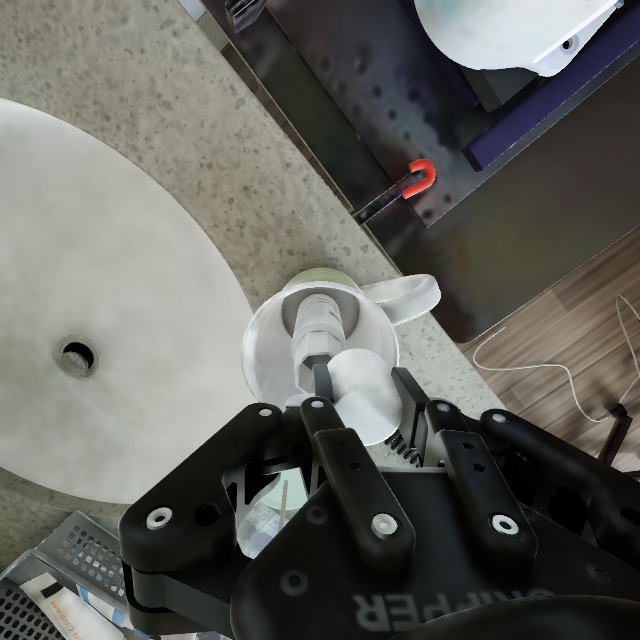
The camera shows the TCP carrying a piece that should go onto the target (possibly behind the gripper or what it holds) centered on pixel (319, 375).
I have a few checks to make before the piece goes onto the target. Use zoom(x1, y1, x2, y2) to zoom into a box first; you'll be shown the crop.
zoom(250, 260, 450, 460)
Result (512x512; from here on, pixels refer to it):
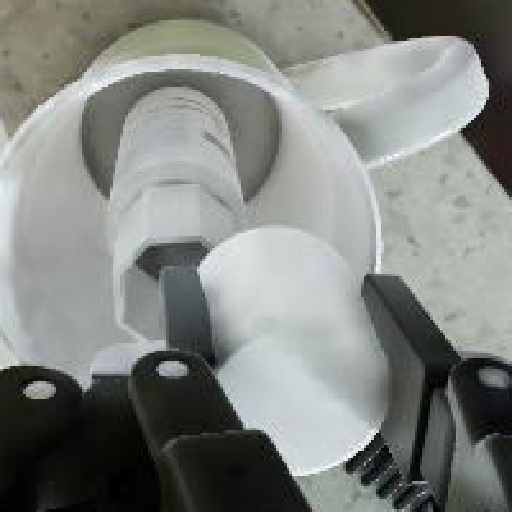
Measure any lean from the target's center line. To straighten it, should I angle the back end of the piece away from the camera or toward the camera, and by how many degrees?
Toward the camera, 3 degrees
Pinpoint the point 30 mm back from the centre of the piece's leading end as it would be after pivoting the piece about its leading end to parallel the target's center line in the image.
(290, 379)
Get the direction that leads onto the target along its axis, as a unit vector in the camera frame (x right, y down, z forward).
[-0.02, -0.30, 0.95]
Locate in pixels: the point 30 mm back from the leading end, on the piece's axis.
(293, 386)
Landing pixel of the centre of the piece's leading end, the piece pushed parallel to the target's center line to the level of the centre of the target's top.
(267, 289)
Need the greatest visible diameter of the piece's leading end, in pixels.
167 px
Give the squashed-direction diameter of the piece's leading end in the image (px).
145 px
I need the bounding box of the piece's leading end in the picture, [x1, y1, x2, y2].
[186, 223, 353, 370]
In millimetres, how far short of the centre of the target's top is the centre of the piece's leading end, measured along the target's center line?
4 mm
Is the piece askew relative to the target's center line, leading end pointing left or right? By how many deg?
Left, 1°
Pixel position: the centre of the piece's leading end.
(270, 299)
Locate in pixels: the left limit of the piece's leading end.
(187, 311)
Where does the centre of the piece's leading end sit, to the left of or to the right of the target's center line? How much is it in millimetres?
Right, 19 mm
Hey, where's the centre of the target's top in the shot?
(178, 295)
